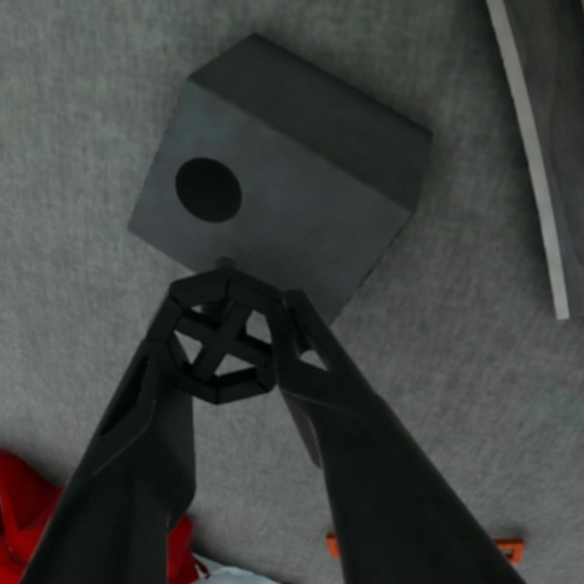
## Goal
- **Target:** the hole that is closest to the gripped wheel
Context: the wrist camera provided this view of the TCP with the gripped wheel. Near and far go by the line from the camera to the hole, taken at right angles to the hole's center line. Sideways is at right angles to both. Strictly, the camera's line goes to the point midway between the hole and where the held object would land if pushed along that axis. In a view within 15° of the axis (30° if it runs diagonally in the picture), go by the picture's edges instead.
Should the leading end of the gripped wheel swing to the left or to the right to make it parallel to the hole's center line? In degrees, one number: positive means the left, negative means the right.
-12

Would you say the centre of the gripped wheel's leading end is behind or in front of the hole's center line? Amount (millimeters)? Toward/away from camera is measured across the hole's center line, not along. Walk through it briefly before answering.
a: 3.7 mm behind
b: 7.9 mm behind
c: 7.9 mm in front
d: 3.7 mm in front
Leading end at (224, 262), hole at (208, 190)
Gap along the axis ≈ 3.3 mm
Pushed straight in, it lands at (231, 253)
Its miss has a component of 34.6 px away from the viewer
Scale that way ≈ 4.38 px/mm
Offset = 34.6 / 4.38 = 7.9 mm
=> b

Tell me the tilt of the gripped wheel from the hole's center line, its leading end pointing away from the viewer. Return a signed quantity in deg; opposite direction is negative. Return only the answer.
20

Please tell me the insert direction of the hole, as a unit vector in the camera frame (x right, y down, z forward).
[0.33, -0.43, 0.84]
